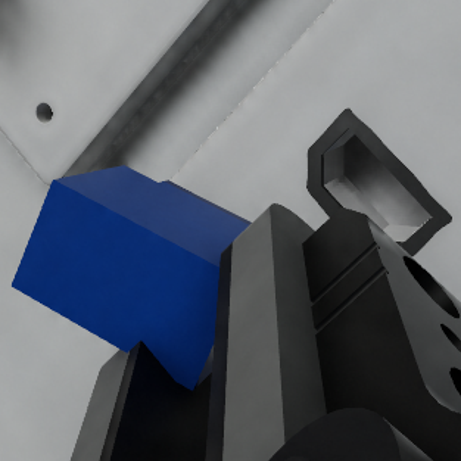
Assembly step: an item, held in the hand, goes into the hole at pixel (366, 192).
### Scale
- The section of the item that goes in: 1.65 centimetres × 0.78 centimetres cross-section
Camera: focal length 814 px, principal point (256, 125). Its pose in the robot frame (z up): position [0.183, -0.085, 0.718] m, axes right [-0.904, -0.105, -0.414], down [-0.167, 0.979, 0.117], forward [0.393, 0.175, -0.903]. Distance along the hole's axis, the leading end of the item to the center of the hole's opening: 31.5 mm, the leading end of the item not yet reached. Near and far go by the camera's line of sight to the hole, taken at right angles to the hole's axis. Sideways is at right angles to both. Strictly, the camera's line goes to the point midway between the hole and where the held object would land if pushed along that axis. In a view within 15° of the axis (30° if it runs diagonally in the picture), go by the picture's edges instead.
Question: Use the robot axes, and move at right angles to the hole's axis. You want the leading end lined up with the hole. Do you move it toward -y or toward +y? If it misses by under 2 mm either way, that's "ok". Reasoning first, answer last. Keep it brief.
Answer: Move toward the bottom of the picture ≈ 5.4 mm, along [-0.64, 0.77, 0.00]
Move away from the viewer ≈ -8.9 mm, along [0.77, 0.64, 0.00]
y: 5.4 × 0.77 + -8.9 × 0.64 = -1.5 mm
Answer: ok
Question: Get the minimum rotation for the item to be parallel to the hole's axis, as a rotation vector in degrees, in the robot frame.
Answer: [-6, 8, 0]
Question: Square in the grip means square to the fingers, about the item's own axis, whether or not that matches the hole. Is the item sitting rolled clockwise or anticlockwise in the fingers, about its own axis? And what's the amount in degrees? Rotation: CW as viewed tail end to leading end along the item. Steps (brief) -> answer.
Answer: Across its leading end, its midline runs from (155, 207) to (270, 266)
Square in the fingers, that would run from (168, 187) to (256, 286)
So it's rolled about 22° anticlockwise
Answer: 22° anticlockwise
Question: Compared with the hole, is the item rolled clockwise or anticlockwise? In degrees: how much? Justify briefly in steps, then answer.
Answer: Across its leading end, its midline runs from (155, 207) to (270, 266)
Matched to the hole, that would run from (169, 187) to (255, 286)
So it's rolled about 22° anticlockwise
Answer: 22° anticlockwise
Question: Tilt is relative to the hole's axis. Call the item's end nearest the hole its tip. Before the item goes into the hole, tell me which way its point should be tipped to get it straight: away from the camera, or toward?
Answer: Toward
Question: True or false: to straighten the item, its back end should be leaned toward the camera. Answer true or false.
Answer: false
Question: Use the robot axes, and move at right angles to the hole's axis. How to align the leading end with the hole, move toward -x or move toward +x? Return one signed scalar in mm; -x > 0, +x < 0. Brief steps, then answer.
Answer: Move toward the bottom of the picture ≈ 5.4 mm, along [-0.64, 0.77, 0.00]
Move away from the viewer ≈ -8.9 mm, along [0.77, 0.64, 0.00]
x: 5.4 × -0.64 + -8.9 × 0.77 = -10.3 mm
Answer: 10.3
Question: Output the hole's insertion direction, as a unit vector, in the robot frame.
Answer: [0.00, 0.00, -1.00]
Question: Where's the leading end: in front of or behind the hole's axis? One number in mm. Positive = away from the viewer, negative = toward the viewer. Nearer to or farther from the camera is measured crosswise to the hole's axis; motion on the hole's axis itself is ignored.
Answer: 8.9
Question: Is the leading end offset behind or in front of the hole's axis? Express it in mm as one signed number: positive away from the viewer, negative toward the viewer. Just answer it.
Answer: 8.9
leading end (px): (211, 236)
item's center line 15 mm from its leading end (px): (165, 260)
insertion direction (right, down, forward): [0.41, -0.12, 0.90]
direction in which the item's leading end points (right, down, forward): [0.28, -0.04, 0.96]
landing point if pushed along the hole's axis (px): (303, 188)
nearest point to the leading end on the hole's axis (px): (289, 243)
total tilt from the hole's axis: 9°
